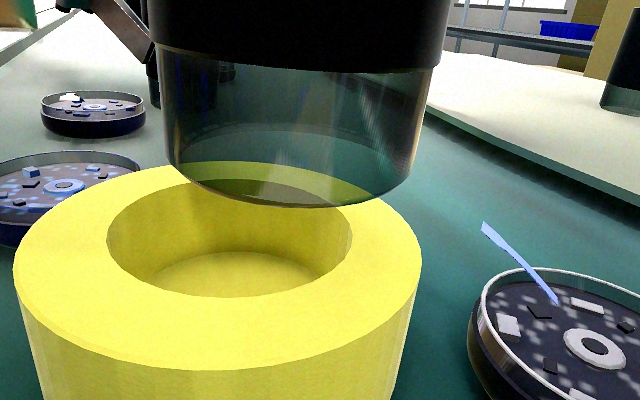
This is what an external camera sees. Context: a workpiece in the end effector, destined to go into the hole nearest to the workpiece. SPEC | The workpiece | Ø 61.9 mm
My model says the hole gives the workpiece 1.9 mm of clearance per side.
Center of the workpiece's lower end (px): (291, 160)
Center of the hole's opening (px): (236, 223)
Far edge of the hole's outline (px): (242, 179)
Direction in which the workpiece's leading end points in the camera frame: [-0.09, 0.91, 0.41]
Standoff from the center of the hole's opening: 21.9 mm
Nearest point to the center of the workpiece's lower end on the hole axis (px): (237, 149)
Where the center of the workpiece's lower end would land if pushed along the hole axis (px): (286, 237)
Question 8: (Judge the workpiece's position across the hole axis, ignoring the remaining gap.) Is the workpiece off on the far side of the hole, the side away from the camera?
No
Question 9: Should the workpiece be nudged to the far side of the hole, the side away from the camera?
Yes
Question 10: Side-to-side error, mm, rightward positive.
13.8 mm
